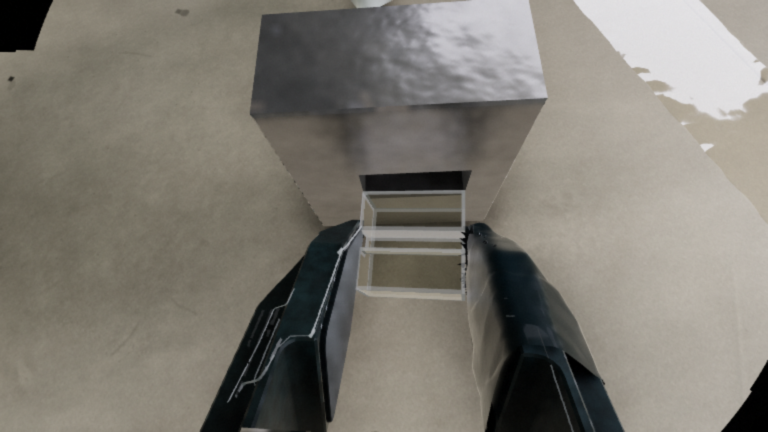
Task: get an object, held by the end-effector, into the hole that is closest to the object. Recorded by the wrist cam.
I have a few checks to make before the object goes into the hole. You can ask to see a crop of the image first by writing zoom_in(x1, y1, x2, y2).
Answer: zoom_in(340, 130, 520, 310)
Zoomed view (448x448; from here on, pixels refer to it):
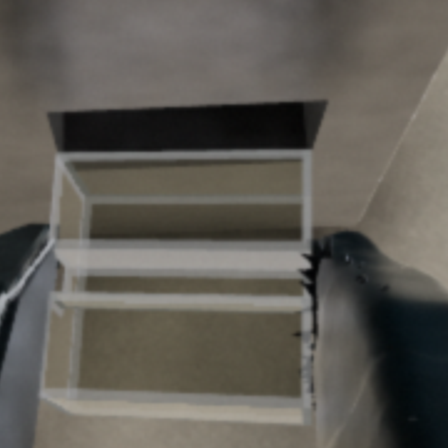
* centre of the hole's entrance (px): [185, 138]
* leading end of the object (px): [188, 175]
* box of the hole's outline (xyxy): [46, 100, 328, 171]
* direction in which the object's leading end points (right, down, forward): [0.07, -0.95, 0.31]
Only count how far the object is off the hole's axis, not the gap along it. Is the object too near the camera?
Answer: No
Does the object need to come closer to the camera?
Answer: Yes.
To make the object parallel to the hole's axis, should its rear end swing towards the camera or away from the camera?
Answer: towards
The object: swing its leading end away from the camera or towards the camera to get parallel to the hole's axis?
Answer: away
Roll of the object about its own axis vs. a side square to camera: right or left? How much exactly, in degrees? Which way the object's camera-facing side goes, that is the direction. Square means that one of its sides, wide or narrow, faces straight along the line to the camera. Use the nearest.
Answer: left, 7.7 degrees
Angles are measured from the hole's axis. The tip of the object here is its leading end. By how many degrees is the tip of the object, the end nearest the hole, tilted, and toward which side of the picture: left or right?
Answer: 4.9° to the right
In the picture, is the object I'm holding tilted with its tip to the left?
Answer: No
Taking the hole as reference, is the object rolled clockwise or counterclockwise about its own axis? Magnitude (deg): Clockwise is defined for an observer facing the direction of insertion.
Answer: counterclockwise, 7.5 degrees
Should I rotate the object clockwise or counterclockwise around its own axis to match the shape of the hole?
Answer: clockwise
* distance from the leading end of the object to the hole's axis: 4.5 mm
